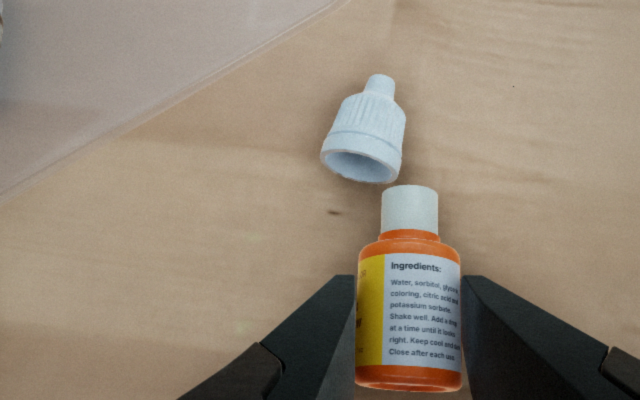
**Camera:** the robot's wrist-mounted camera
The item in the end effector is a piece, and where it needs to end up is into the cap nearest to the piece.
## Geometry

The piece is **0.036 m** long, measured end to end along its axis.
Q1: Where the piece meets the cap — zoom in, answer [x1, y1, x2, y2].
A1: [180, 30, 550, 400]
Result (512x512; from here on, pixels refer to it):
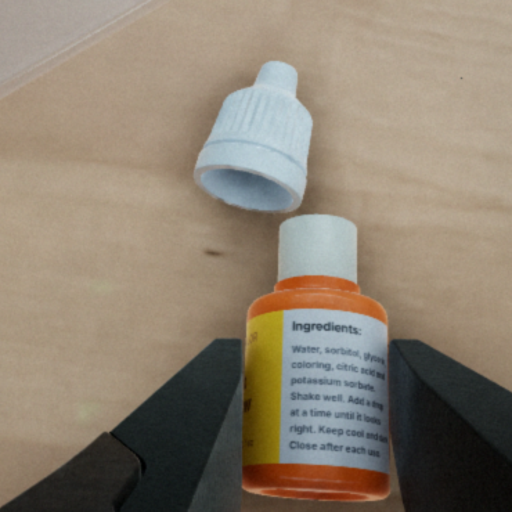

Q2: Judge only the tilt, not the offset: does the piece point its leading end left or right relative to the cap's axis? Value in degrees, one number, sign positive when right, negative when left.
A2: -12

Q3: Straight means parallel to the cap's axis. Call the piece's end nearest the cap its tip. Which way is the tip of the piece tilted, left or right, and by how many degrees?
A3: Left, 12 degrees

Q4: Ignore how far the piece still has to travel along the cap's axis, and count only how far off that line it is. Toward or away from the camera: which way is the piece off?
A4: Toward the camera

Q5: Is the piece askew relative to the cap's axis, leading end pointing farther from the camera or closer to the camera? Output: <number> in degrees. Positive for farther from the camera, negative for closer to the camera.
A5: 3

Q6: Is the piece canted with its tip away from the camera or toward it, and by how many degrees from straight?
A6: Tip away from the camera, 3°

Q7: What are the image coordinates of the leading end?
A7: (317, 229)

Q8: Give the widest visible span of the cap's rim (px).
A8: 95 px

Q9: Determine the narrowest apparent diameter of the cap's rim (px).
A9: 34 px

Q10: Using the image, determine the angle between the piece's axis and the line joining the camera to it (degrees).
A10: 68°

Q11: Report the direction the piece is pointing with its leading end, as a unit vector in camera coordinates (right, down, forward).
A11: [0.07, -0.93, 0.36]

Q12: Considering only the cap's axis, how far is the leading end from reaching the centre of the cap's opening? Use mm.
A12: 5.8 mm

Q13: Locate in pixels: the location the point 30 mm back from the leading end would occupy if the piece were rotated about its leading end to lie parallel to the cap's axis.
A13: (265, 439)

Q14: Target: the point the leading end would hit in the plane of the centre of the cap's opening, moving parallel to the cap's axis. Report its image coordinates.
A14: (326, 192)

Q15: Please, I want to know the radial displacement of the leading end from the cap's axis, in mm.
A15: 13.6 mm
